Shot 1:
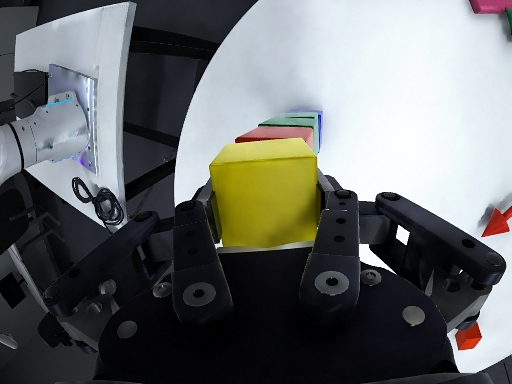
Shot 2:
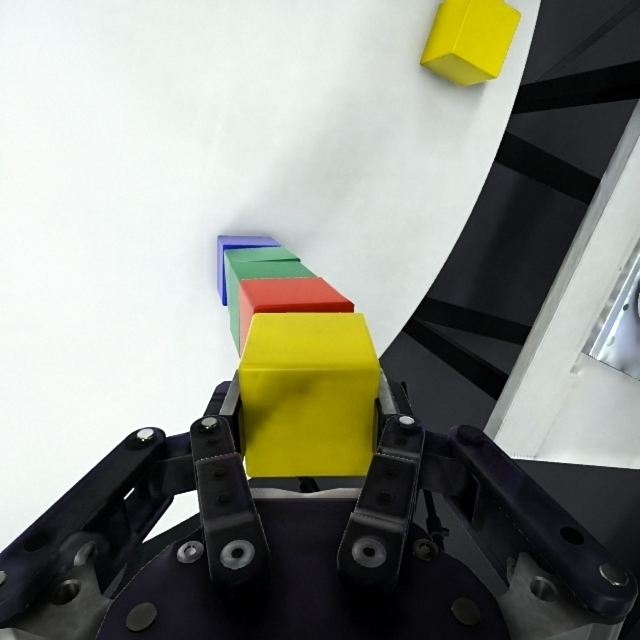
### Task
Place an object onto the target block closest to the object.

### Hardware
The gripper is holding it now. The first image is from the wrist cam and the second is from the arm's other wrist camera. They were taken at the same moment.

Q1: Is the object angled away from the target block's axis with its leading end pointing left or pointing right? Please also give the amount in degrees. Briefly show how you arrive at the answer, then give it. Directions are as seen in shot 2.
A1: Leading end at (309, 361)
50 mm back along its center line: (307, 424)
If it were straight, that would be at (348, 418)
The difference has a component of 39.0 px left
At about 2.64 px/mm, that's 39.0 / 2.64 = 14.8 mm
Its tail end leans asin(14.8 / 50) = 17° that way, so its leading end points right
=> right, 17 degrees

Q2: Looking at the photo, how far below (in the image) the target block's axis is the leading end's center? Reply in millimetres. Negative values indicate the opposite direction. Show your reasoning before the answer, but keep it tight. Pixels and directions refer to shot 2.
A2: Leading end at (309, 361), target block at (305, 353)
Gap along the axis ≈ 9.1 mm
Pushed straight on, it lands at (304, 353)
Its miss has a component of 0.2 px toward the bottom of the picture
Scale that way ≈ 1.86 px/mm
Offset = 0.2 / 1.86 = 0.1 mm
=> 0.1

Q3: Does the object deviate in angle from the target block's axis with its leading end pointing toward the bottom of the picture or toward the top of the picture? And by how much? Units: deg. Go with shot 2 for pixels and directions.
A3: up, 1 degree

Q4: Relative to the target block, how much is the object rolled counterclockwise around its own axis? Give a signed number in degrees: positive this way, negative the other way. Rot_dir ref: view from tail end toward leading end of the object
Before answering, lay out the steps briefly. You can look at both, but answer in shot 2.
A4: Across its leading end, its midline runs from (255, 361) to (362, 361)
Matched to the target block, that would run from (255, 358) to (362, 363)
So it's rolled about 3° counterclockwise
=> 3

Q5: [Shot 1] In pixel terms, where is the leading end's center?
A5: (266, 177)

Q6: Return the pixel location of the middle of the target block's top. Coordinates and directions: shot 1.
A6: (269, 172)

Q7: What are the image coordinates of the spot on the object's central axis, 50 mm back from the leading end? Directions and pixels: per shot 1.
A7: (268, 211)

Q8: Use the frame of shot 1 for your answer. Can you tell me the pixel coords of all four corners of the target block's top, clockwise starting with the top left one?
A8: (233, 137), (305, 139), (304, 207), (239, 200)

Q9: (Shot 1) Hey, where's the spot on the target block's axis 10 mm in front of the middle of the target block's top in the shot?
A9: (265, 177)

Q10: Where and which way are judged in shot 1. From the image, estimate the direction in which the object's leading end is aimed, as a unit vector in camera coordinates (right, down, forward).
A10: [0.03, -0.38, 0.92]

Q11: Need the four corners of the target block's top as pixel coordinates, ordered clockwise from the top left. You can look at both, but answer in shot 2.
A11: (254, 308), (356, 303), (348, 391), (254, 402)

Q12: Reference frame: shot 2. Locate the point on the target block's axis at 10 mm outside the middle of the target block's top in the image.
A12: (311, 361)

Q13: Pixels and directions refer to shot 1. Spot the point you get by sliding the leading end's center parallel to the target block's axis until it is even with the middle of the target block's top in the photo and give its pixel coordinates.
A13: (270, 172)

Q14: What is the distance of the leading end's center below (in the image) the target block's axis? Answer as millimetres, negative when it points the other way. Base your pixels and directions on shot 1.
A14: -0.2
